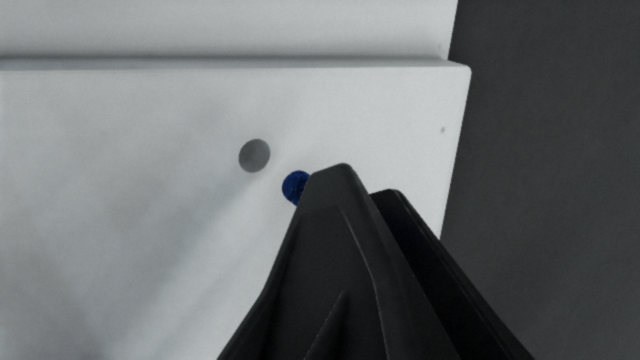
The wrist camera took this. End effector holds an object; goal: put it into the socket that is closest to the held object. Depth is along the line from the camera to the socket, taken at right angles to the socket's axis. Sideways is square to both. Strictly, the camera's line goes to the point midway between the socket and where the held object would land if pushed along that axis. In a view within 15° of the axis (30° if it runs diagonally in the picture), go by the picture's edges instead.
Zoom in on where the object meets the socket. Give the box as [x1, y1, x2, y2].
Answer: [210, 120, 320, 230]
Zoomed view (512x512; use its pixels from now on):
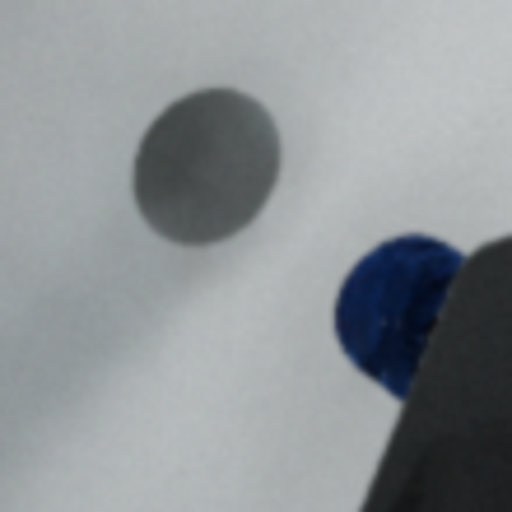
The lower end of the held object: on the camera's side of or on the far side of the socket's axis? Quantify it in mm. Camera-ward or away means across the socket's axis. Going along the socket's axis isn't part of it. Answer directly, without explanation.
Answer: 5.1 mm to the far side
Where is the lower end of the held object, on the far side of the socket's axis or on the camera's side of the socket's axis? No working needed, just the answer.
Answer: far side
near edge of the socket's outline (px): (151, 129)
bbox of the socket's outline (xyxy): [136, 90, 280, 243]
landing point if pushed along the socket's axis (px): (268, 214)
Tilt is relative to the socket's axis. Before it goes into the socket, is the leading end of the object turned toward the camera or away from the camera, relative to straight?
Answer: away
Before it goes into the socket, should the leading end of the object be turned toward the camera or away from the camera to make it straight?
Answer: toward
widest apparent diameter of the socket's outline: 163 px
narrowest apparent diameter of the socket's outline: 135 px
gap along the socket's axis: 14.5 mm
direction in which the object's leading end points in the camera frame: [-0.46, -0.28, 0.85]
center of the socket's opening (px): (209, 168)
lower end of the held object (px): (400, 304)
